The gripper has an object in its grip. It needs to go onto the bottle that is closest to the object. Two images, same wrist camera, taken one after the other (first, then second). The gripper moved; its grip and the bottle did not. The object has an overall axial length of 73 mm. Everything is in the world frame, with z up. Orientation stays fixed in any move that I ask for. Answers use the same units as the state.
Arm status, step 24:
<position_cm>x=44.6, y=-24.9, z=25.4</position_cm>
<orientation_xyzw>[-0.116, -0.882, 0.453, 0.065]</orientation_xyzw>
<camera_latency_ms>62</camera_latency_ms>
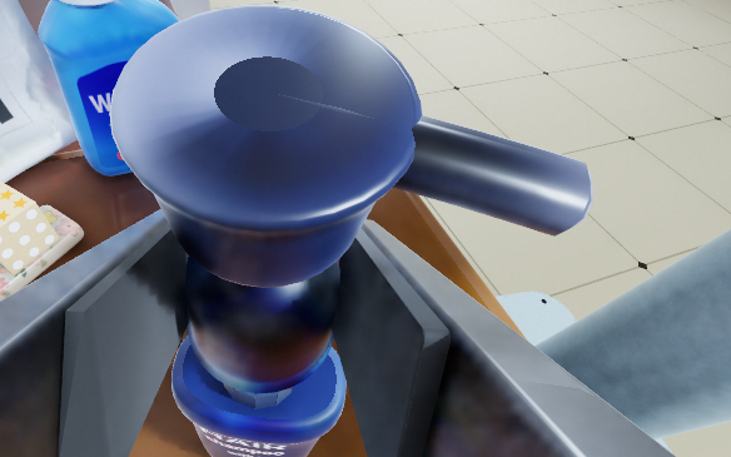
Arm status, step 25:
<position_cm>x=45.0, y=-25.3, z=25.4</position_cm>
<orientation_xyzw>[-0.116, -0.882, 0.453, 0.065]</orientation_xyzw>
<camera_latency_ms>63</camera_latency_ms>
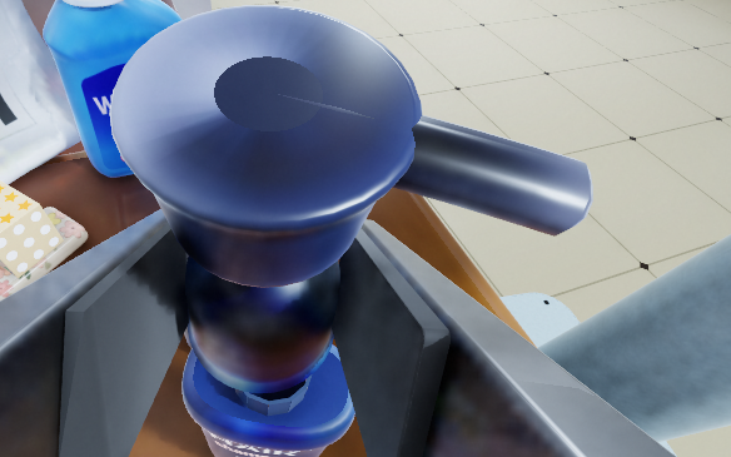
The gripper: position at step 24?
x=44.6, y=-24.9, z=25.4
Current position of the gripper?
x=45.0, y=-25.3, z=25.4
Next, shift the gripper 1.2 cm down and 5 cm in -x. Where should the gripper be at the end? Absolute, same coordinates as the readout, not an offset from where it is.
x=40.0, y=-25.3, z=24.2
